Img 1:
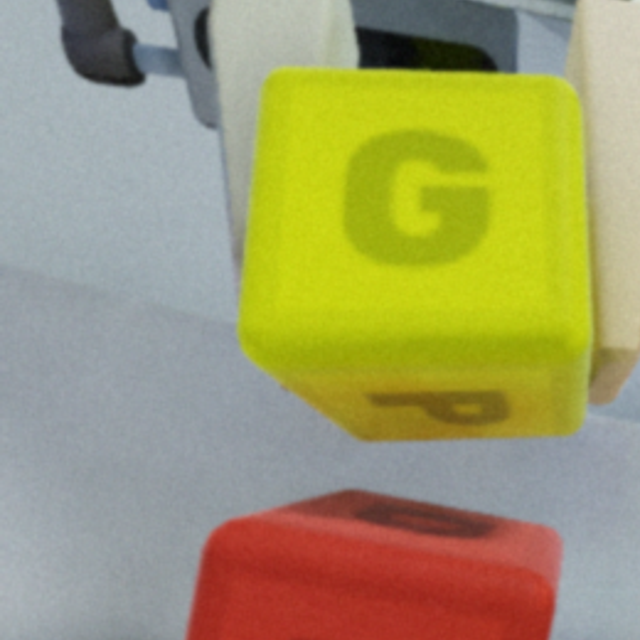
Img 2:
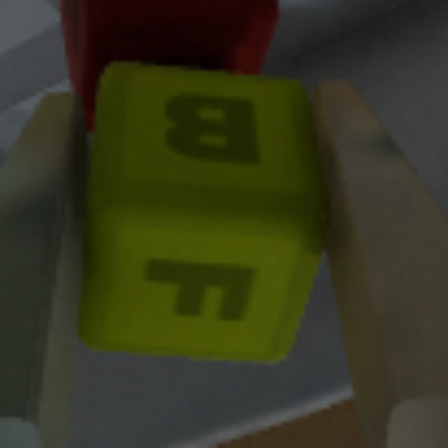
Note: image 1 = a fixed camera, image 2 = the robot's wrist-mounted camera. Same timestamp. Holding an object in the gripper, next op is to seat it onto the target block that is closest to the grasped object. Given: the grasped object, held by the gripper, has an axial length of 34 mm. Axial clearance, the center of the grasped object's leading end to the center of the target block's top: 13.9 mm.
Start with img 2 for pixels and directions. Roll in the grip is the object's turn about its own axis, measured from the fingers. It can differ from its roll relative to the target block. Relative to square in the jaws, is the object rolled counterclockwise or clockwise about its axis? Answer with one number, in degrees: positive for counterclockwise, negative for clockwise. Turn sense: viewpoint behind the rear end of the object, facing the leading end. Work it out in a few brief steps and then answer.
Across its leading end, its midline runs from (98, 135) to (287, 152)
Square in the fingers, that would run from (98, 147) to (288, 140)
So it's rolled about 10° clockwise
Final answer: -10

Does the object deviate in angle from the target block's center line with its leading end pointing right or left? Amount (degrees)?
8° right

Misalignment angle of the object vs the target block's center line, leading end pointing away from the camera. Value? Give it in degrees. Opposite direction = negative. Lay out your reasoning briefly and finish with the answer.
If it were straight, the object would be seen about 58° from end-on
It's seen about 39° from end-on
Its rear end leans 58 - 39 = 19° towards the camera, so its leading end points away from the camera
Final answer: 19
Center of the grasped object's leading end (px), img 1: (448, 410)
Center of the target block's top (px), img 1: (427, 522)
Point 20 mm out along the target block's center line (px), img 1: (459, 361)
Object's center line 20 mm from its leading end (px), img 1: (450, 262)
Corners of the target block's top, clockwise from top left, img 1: (209, 515), (345, 484), (561, 525), (551, 578)
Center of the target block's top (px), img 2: (178, 81)
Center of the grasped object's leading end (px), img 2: (193, 144)
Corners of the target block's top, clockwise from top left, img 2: (98, 26), (281, 16), (244, 126), (84, 139)
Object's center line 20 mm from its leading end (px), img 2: (196, 225)
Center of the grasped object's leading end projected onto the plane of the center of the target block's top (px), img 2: (177, 81)
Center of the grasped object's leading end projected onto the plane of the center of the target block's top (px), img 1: (426, 521)
